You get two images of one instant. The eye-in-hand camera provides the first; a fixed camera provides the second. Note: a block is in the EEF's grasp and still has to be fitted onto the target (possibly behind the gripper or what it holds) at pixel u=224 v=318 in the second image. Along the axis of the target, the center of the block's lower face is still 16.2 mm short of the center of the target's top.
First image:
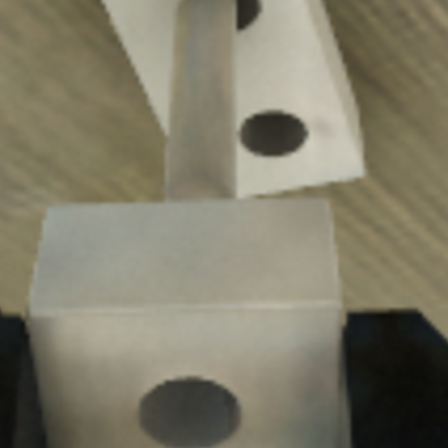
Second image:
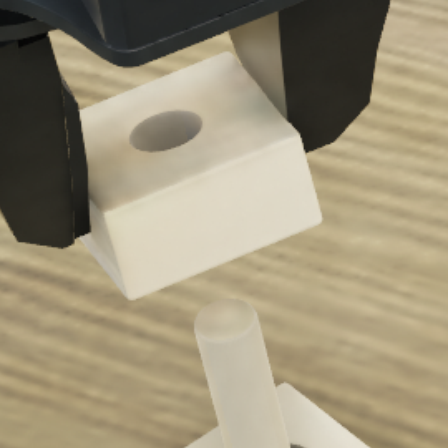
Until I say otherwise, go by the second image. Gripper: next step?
Swing the block's back end 11° toward the viewer, pivoting on its leading end. Shift the block 0.9 mm to the right and 3.9 mm toward the viewer. Then guide it straight on.
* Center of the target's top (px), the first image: (199, 199)
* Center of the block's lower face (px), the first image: (194, 298)
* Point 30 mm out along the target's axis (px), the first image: (192, 440)
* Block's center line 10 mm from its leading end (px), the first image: (192, 373)
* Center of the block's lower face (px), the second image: (192, 219)
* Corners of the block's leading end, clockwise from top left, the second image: (60, 215), (253, 136), (327, 223), (128, 305)
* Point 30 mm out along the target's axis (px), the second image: (184, 162)
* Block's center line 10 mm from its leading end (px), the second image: (175, 160)
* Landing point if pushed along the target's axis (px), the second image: (213, 302)
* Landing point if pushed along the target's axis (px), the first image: (198, 179)
